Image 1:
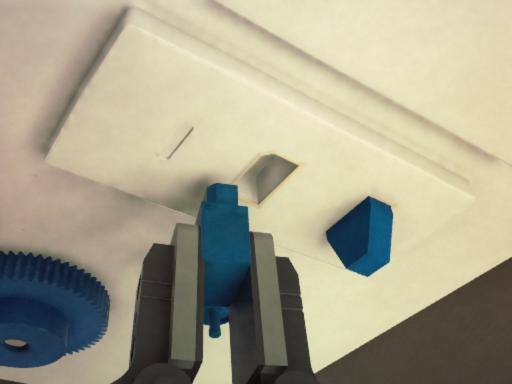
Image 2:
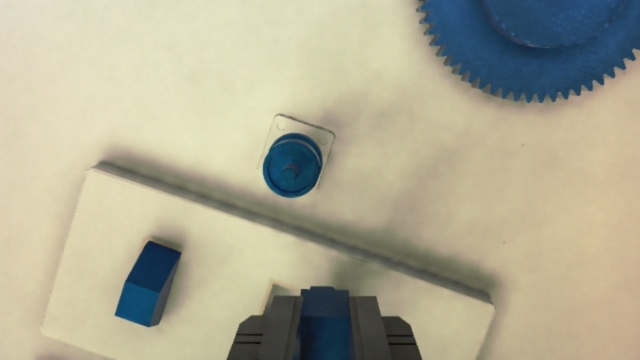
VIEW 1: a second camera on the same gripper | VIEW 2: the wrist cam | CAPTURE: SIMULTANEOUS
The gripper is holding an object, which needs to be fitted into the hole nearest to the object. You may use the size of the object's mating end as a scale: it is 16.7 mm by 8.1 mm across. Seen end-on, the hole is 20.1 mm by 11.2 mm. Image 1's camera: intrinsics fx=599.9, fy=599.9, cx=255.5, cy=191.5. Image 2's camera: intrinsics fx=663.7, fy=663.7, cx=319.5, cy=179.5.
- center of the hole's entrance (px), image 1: [261, 179]
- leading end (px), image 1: [216, 203]
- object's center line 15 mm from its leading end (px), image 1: [217, 247]
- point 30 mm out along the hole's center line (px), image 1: [270, 270]
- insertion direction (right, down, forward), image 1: [-0.06, -0.76, 0.64]
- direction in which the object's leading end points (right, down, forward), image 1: [-0.05, -0.76, 0.65]
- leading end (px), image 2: [325, 316]
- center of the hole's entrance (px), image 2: [281, 323]
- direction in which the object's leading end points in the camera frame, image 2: [0.01, -0.19, 0.98]
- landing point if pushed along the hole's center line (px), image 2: [325, 307]
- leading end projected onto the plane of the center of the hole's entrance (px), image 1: [216, 185]

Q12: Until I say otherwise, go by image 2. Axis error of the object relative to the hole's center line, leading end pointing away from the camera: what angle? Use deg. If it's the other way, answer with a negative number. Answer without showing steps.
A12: 0

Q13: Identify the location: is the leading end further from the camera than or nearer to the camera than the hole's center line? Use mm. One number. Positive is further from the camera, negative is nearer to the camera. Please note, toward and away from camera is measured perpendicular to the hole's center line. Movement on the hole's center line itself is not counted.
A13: -6.0

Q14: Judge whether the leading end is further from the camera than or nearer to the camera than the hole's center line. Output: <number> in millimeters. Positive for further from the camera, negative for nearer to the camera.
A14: -6.0

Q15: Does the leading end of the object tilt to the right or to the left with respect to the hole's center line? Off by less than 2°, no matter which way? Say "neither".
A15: neither

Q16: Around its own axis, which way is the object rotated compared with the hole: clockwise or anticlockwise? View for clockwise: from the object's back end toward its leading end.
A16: anticlockwise

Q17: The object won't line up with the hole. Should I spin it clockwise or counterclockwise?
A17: Spin it 19° clockwise.

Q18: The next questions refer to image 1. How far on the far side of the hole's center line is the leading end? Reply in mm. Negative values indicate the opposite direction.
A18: 1.1

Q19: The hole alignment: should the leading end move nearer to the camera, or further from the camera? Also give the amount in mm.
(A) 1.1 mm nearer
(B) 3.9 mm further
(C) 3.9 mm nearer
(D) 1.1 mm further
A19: A
